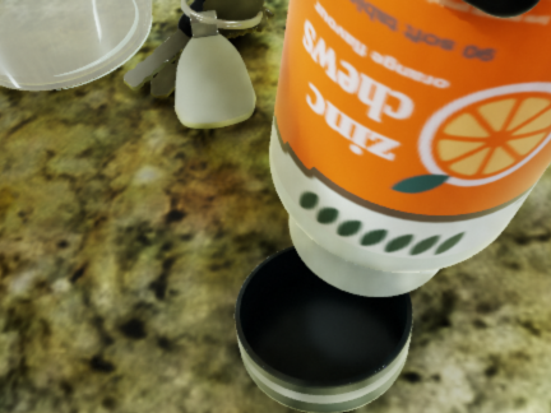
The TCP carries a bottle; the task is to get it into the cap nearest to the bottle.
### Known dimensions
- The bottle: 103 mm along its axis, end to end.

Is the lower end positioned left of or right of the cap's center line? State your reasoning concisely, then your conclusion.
Lower end at (369, 226), cap at (322, 308)
Gap along the axis ≈ 6.7 mm
Pushed straight in, it lands at (367, 244)
Its miss has a component of 44.3 px right
Scale that way ≈ 4.4 px/mm
Offset = 44.3 / 4.4 = 10.1 mm
Final answer: right
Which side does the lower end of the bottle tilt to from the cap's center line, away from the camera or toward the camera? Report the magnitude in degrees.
away, 6°
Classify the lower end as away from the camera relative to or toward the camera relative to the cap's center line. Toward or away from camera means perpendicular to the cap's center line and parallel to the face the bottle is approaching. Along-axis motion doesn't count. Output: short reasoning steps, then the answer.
Lower end at (369, 226), cap at (322, 308)
Gap along the axis ≈ 6.7 mm
Pushed straight in, it lands at (367, 244)
Its miss has a component of 64.4 px away from the camera
Scale that way ≈ 3.48 px/mm
Offset = 64.4 / 3.48 = 18.5 mm
Final answer: away
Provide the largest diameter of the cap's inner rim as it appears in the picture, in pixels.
168 px
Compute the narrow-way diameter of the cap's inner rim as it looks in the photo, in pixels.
137 px
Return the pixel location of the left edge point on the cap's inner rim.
(239, 306)
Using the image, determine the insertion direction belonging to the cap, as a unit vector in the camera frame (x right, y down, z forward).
[0.12, 0.56, 0.82]
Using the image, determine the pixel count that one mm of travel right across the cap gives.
4.5
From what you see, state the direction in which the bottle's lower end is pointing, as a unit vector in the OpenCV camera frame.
[-0.04, 0.46, 0.89]
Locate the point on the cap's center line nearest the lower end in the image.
(321, 291)
